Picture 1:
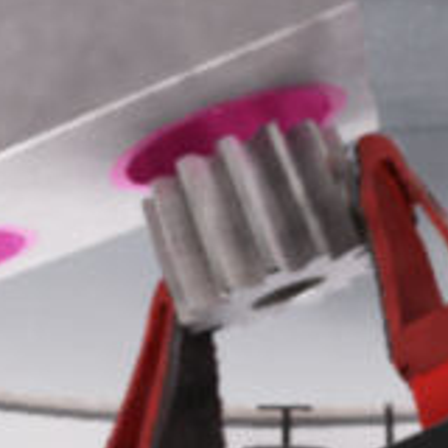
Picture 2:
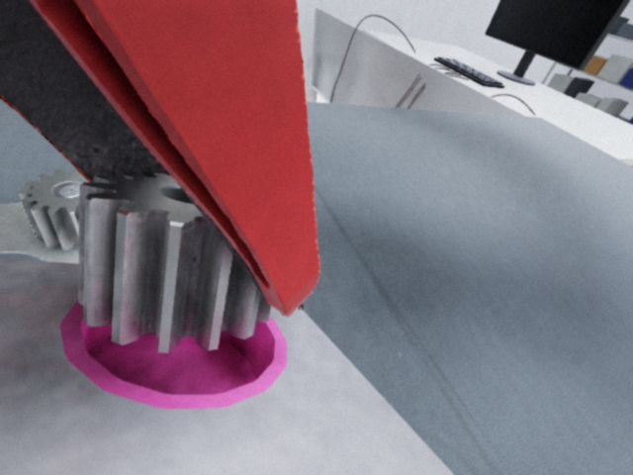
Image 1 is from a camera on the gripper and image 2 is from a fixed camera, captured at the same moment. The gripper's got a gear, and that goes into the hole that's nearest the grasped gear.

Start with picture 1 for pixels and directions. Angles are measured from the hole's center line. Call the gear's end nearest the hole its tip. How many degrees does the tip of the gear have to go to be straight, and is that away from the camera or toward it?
8°, toward the camera

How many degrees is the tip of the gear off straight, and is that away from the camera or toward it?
8°, away from the camera

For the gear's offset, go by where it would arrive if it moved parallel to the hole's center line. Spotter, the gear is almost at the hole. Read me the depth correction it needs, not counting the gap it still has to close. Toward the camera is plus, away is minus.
-3.0 mm

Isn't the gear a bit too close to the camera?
Yes

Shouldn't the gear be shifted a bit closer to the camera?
No
